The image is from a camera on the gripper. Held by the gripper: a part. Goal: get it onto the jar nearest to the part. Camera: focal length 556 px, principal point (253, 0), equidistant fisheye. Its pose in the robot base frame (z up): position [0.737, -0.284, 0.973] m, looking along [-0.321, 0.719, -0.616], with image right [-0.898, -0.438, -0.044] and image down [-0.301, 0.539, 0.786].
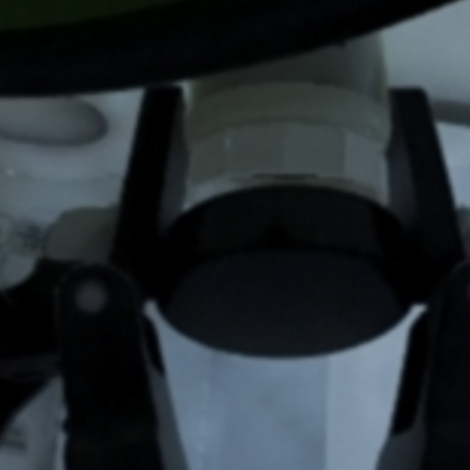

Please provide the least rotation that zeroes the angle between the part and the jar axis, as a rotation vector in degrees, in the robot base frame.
[-19, -8, 0]
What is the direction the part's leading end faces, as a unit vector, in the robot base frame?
[-0.14, 0.32, -0.94]
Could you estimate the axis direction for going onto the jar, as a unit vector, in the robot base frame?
[0.00, 0.00, -1.00]
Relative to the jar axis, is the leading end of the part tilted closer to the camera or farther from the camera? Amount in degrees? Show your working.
If it were straight, the part would be seen about 78° from end-on
It's seen about 58° from end-on
Its back end leans 78 - 58 = 20° closer to the camera, so its leading end points farther from the camera
Answer: farther, 20°
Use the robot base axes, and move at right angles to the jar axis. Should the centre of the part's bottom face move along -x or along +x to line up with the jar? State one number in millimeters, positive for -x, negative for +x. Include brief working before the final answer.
Move right ≈ 0.1 mm, along [-0.88, -0.48, 0.00]
Move farther from the camera ≈ 0.6 mm, along [-0.48, 0.88, 0.00]
x: 0.1 × -0.88 + 0.6 × -0.48 = -0.4 mm
Answer: 0.4
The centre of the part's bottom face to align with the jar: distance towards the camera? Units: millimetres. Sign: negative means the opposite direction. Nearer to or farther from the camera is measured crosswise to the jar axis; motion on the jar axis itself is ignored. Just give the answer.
-0.6
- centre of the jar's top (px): (286, 205)
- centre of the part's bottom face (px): (285, 258)
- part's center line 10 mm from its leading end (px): (285, 305)
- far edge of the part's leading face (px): (284, 311)
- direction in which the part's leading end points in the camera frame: [0.02, -0.52, 0.85]
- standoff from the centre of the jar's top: 10.7 mm
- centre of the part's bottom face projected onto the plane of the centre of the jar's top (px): (286, 204)
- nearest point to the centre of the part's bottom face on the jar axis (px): (285, 259)
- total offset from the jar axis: 0.6 mm
